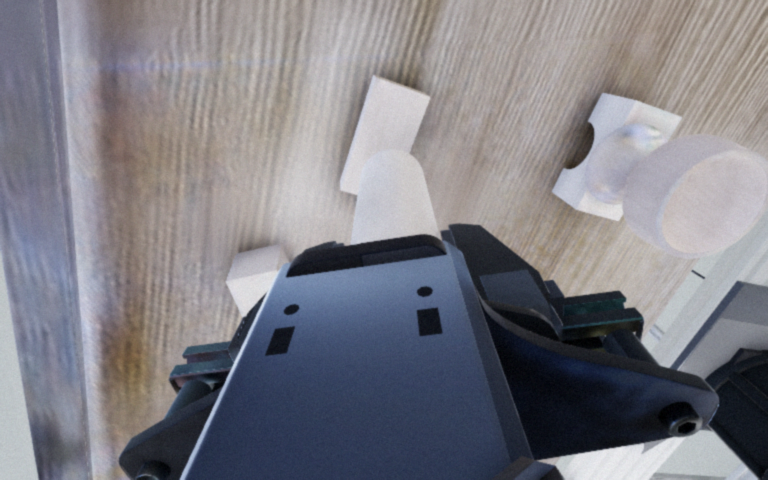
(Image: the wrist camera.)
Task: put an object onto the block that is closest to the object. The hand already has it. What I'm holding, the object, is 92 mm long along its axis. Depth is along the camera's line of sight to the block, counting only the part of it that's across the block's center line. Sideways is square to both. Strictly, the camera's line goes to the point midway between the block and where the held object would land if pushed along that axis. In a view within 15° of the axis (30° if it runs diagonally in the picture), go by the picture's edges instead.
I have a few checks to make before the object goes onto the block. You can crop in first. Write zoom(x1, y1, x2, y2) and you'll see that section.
zoom(300, 20, 550, 270)
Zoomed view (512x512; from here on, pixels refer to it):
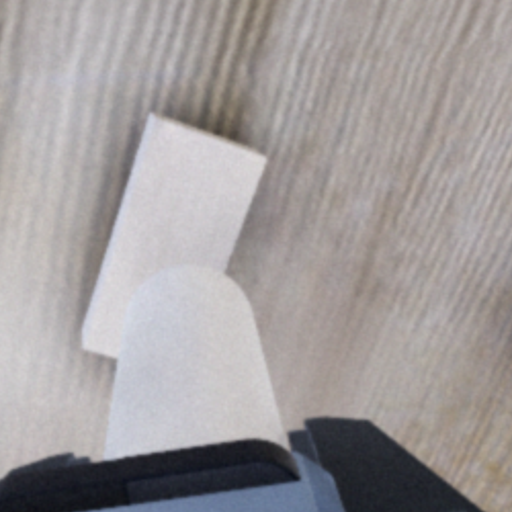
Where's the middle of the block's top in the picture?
(171, 257)
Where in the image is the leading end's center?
(188, 328)
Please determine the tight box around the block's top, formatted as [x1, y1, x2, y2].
[81, 116, 268, 379]
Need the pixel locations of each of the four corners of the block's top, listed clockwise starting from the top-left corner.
(155, 116), (268, 158), (185, 379), (81, 349)
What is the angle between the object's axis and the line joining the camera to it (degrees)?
20°
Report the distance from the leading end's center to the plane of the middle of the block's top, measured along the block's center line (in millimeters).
28.9 mm
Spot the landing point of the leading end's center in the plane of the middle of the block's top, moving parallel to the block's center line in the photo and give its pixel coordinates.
(174, 290)
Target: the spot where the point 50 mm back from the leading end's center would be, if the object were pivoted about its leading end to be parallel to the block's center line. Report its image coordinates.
(226, 424)
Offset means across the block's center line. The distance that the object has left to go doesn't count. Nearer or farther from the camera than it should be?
farther
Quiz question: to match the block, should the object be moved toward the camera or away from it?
Toward it
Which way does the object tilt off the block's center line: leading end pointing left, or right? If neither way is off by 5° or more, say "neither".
right
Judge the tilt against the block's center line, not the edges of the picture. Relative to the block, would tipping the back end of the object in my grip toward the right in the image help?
Yes
